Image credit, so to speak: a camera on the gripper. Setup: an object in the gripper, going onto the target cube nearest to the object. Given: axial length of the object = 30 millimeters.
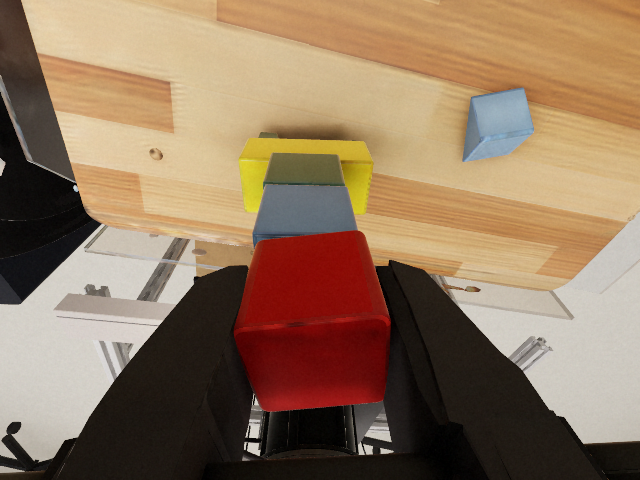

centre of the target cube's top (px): (305, 274)
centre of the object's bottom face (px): (315, 276)
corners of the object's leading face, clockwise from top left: (253, 239), (365, 227), (367, 307), (273, 316)
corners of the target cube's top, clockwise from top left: (250, 233), (361, 235), (350, 307), (259, 306)
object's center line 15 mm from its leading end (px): (316, 315)
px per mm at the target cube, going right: 3.4
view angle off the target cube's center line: 43.5°
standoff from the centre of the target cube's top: 1.6 mm
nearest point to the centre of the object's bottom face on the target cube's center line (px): (305, 278)
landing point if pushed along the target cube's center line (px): (314, 272)
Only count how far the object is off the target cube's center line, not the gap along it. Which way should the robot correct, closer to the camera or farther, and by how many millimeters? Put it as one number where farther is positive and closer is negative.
+0.7 mm
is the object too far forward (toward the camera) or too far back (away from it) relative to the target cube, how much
too far forward, 0.7 mm
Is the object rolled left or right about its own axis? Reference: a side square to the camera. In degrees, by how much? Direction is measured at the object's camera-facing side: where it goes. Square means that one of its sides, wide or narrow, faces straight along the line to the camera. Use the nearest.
5.1° left
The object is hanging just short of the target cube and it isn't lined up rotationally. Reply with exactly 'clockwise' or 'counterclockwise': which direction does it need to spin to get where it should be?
clockwise
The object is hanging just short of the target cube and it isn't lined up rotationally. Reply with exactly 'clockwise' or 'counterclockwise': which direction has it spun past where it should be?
counterclockwise
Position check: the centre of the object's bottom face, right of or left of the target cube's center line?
right
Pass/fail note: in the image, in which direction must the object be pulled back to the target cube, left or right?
Left
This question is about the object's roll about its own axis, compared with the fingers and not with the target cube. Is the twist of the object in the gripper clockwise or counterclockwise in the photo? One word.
counterclockwise
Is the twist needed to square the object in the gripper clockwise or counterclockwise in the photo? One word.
clockwise
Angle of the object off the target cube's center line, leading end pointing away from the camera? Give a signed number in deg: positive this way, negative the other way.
4.4
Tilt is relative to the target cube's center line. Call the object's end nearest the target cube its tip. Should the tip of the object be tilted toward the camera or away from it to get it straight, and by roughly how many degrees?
Toward the camera, 4.4°
